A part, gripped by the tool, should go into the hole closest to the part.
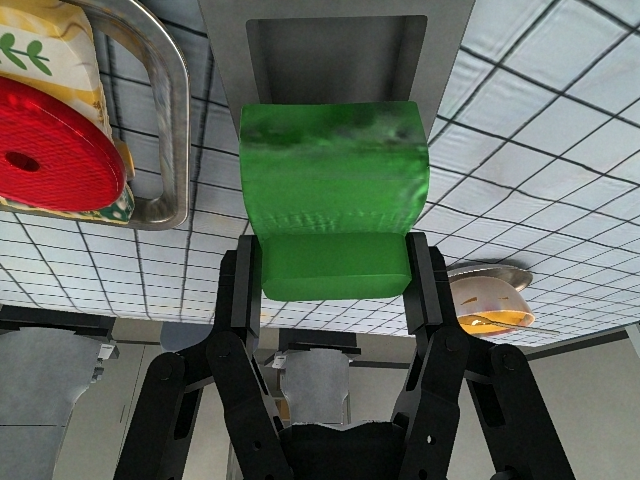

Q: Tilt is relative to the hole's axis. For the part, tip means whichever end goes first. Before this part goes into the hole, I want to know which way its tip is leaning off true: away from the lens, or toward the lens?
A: Toward the lens
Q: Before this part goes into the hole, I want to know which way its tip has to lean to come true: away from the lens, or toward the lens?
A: Away from the lens
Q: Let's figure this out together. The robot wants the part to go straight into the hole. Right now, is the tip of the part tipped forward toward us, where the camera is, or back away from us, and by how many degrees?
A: Forward toward us, 2.5 degrees.
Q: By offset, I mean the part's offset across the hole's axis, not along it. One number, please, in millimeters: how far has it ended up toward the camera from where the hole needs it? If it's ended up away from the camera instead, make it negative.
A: -13 mm
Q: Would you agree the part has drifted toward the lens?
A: No
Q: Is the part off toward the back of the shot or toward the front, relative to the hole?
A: Toward the back
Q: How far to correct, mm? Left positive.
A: -5 mm
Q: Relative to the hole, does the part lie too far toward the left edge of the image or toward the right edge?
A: It lies too far toward the left edge.
